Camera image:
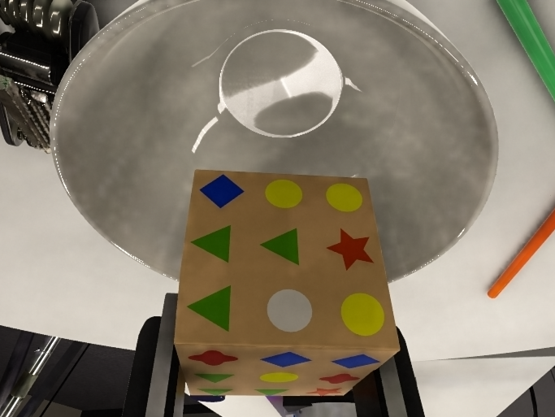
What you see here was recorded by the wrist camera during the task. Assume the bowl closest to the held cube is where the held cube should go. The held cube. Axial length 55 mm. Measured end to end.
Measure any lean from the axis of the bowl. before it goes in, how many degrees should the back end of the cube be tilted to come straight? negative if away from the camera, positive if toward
+2°

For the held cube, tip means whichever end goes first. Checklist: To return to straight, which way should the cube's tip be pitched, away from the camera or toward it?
The tip should be pitched 2° away from the camera.

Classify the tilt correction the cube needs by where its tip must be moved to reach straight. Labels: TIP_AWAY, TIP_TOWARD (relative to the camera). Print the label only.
TIP_AWAY

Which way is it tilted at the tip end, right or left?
left

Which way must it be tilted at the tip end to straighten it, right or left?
right
